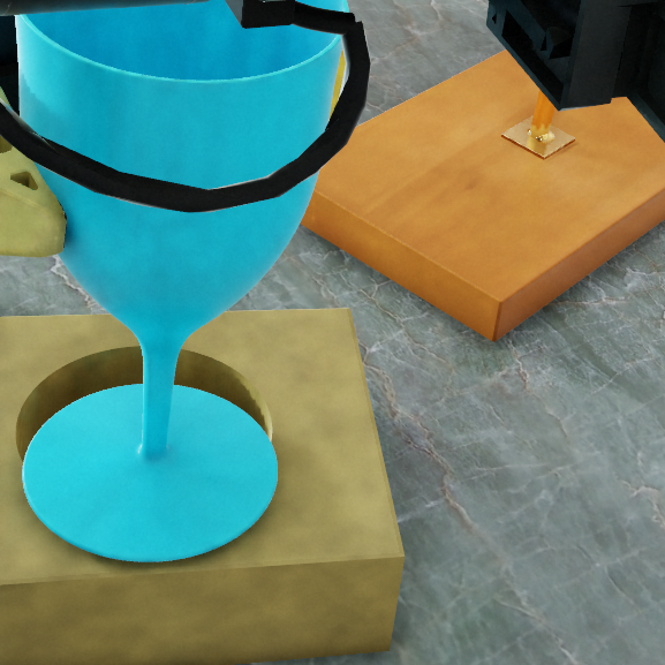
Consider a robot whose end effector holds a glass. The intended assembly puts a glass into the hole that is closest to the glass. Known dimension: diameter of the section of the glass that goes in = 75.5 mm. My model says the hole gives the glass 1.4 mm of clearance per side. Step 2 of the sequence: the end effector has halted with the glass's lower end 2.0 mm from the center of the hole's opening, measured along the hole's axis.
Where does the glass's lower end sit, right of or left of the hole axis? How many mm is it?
2.5 mm right

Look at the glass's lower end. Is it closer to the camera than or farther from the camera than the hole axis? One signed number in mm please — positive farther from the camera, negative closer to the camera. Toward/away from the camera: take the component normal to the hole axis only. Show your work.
Lower end at (152, 469), hole at (146, 426)
Gap along the axis ≈ 2.0 mm
Pushed straight in, it lands at (152, 474)
Its miss has a component of 47.6 px closer to the camera
Scale that way ≈ 2.26 px/mm
Offset = 47.6 / 2.26 = 21.1 mm
Answer: -21.1

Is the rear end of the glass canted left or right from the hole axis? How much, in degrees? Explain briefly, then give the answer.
Lower end at (152, 469)
50 mm back along its center line: (160, 344)
If it were straight, that would be at (158, 344)
The difference has a component of 1.8 px right
At about 3.55 px/mm, that's 1.8 / 3.55 = 0.5 mm
Its rear end leans asin(0.5 / 50) = 1° that way, so its lower end points left
Answer: 1° right
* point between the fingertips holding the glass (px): (196, 199)
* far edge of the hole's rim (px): (150, 345)
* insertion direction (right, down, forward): [-0.17, 0.83, 0.54]
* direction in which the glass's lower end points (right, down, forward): [-0.18, 0.82, 0.54]
